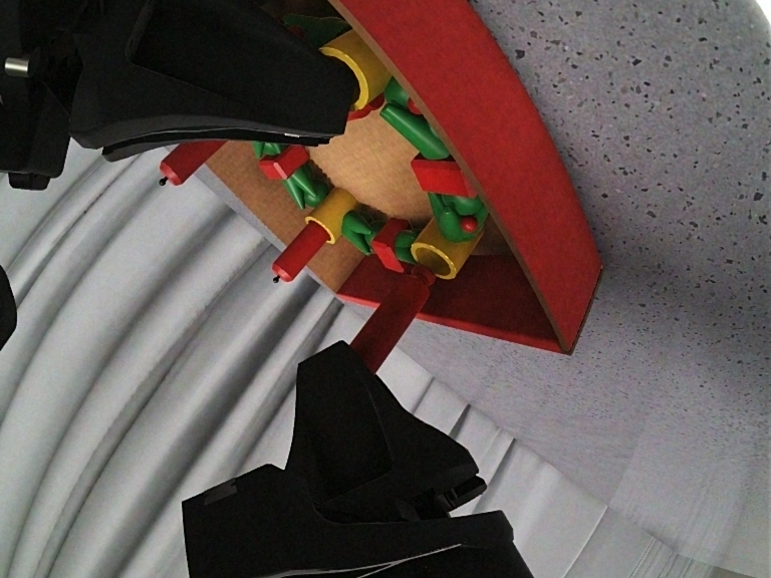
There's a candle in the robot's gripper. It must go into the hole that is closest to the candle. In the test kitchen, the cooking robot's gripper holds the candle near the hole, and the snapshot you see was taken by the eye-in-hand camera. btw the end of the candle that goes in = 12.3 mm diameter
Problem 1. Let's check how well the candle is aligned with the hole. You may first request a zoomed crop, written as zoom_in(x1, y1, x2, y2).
zoom_in(360, 230, 480, 350)
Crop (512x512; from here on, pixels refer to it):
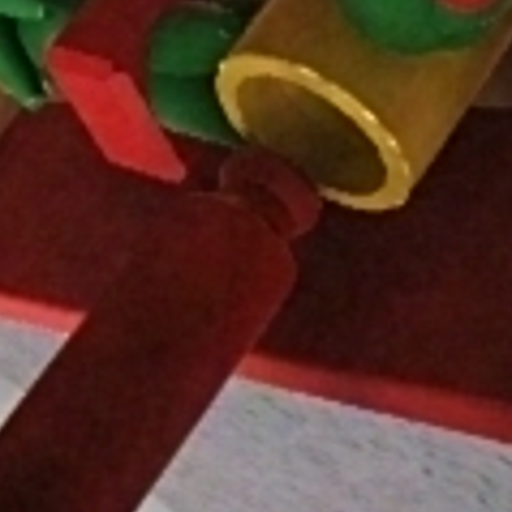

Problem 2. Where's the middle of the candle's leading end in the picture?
(278,181)

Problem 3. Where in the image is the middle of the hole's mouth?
(310,136)

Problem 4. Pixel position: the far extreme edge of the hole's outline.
(288,166)

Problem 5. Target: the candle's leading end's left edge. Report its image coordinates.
(234,149)

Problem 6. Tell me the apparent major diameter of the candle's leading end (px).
109

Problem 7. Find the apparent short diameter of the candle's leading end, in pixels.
57

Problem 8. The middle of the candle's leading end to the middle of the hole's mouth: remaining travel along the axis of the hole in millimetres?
1.2 mm

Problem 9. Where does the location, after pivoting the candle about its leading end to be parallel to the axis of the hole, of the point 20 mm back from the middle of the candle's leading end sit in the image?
(177,319)

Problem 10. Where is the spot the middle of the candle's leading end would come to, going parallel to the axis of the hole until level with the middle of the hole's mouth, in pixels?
(283,173)

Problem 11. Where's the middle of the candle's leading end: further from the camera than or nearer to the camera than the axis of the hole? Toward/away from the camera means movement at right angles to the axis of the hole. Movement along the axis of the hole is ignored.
further

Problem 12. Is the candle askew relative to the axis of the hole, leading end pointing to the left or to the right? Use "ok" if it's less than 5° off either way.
ok

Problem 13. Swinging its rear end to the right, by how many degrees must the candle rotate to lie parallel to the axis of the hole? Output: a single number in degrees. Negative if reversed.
0

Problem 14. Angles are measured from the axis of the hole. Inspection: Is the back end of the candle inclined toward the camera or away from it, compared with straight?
The back end is inclined 8° toward the camera.

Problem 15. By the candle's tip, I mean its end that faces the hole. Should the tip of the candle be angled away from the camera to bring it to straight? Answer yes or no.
no
